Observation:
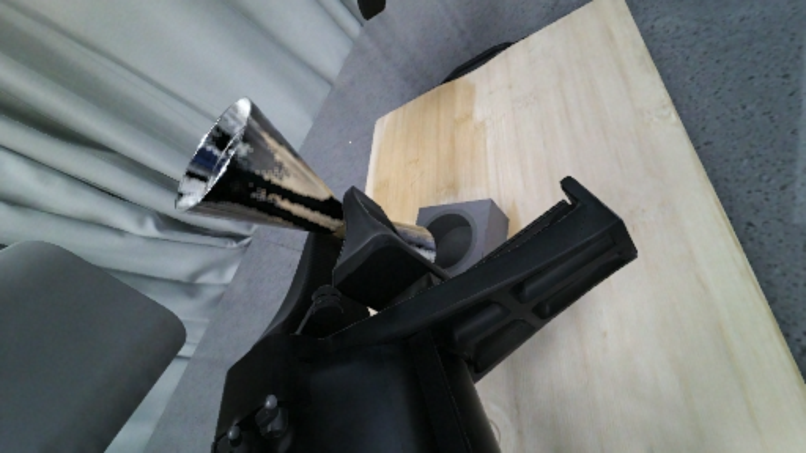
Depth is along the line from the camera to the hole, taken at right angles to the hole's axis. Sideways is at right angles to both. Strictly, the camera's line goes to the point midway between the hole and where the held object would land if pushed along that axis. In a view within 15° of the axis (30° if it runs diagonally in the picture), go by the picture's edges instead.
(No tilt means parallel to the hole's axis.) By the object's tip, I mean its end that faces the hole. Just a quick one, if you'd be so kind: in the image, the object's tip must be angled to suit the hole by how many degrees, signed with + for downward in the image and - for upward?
+1.7°

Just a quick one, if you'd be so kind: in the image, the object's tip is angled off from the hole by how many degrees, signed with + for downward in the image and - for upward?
-1.7°

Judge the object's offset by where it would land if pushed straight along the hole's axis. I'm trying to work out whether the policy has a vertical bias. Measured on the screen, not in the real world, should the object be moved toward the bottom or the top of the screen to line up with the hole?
Top

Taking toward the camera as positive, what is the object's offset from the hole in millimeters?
16.2 mm
